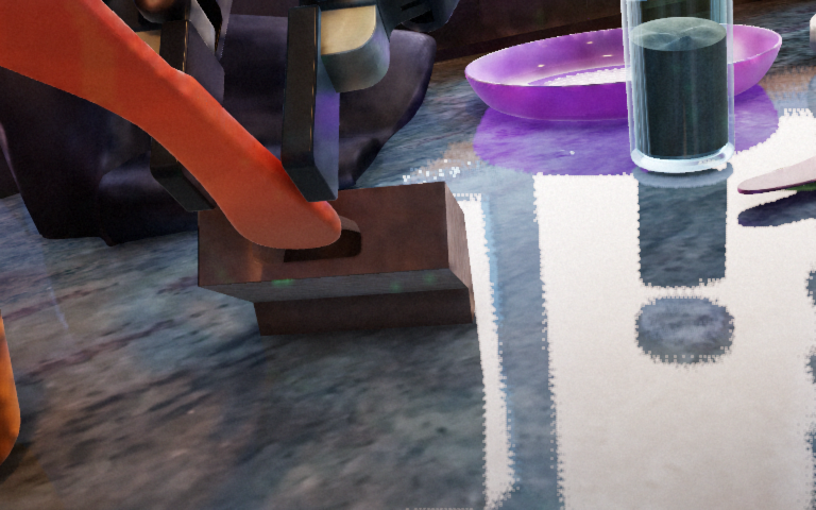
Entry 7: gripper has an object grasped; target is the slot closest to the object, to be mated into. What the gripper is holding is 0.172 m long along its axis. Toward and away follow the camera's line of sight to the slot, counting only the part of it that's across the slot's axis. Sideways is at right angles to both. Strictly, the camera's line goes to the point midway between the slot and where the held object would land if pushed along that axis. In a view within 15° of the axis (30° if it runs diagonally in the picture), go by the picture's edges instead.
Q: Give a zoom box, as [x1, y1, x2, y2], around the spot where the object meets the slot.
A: [90, 10, 410, 330]
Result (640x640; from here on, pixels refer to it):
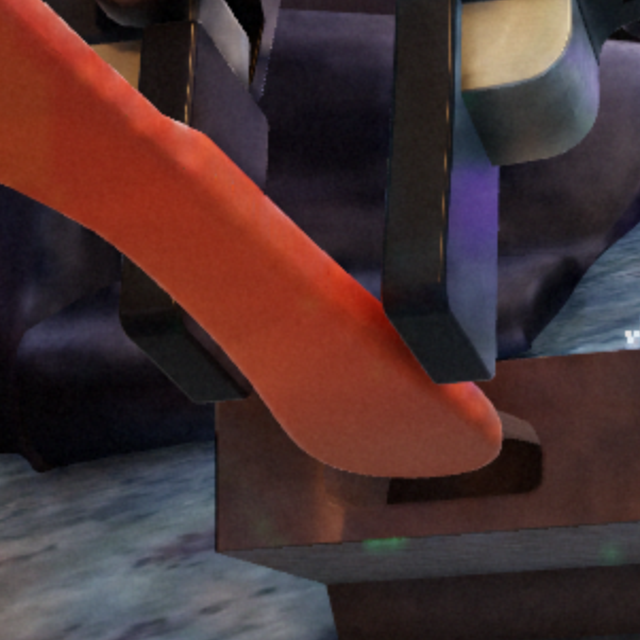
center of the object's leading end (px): (435, 449)
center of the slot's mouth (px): (431, 450)
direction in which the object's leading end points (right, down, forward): [0.18, 0.24, 0.95]
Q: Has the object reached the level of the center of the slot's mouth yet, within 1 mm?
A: yes
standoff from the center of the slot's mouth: 1.0 mm
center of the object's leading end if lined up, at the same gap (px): (429, 449)
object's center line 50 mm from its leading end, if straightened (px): (284, 358)
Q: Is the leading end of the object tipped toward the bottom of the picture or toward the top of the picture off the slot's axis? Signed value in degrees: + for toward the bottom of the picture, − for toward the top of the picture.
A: 4
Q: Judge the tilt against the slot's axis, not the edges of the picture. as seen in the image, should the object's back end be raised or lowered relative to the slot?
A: it should be lowered.
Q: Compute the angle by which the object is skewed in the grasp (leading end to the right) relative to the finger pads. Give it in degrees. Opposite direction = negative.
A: 1
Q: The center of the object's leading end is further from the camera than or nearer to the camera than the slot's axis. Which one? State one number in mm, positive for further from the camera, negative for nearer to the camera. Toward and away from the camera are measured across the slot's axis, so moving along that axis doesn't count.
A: -0.7
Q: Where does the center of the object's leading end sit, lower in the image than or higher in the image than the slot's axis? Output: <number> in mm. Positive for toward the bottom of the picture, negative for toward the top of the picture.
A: -0.4
